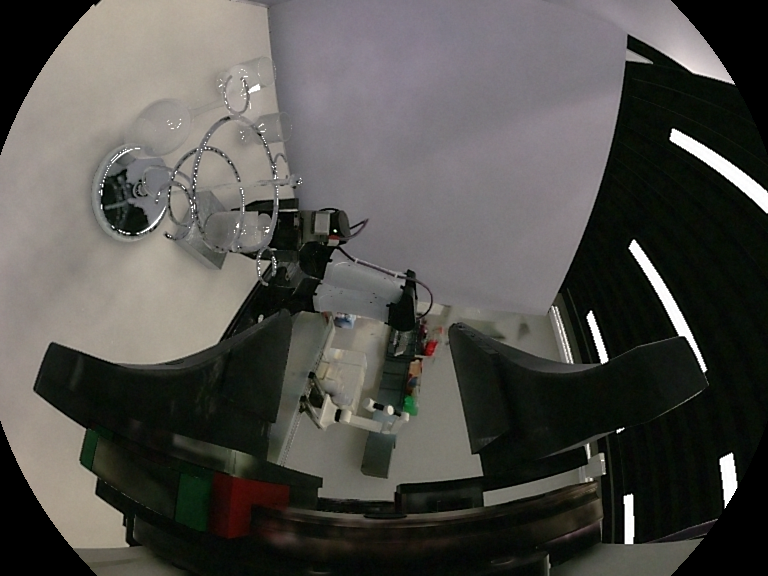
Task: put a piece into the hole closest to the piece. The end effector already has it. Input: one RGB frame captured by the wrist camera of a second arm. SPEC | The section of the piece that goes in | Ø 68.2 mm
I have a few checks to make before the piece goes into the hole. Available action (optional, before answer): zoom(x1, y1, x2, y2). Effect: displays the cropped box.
zoom(180, 190, 280, 290)
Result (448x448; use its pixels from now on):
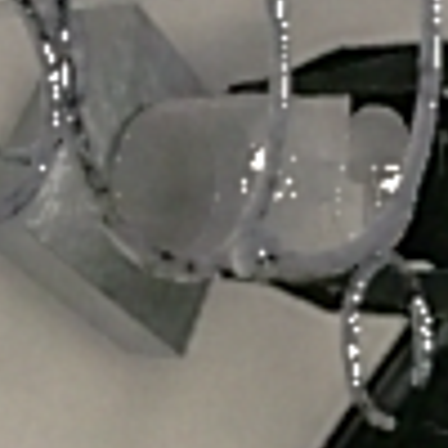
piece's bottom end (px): [168, 181]
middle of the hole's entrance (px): [157, 187]
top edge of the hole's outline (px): [160, 102]
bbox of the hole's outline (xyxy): [99, 102, 210, 272]
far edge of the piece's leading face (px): [219, 181]
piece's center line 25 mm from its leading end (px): [210, 181]
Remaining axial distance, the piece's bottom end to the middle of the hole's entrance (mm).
Can't tell exactly from this far: about 0 to 22 mm. A closer look would settle it.
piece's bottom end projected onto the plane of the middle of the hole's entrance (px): [152, 182]
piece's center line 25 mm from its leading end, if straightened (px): [210, 181]
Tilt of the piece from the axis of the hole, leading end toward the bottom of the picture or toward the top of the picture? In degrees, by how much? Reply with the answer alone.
0°
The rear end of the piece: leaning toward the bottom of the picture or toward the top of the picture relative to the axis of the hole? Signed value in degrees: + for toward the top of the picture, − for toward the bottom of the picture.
0
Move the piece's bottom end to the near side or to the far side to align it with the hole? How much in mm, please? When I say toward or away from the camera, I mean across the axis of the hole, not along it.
Hard to tell from this view: probably between 2 mm to the near side and 11 mm to the far side. A closer look or another angle would help.
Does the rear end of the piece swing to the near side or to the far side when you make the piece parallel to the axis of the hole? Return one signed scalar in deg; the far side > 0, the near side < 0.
1
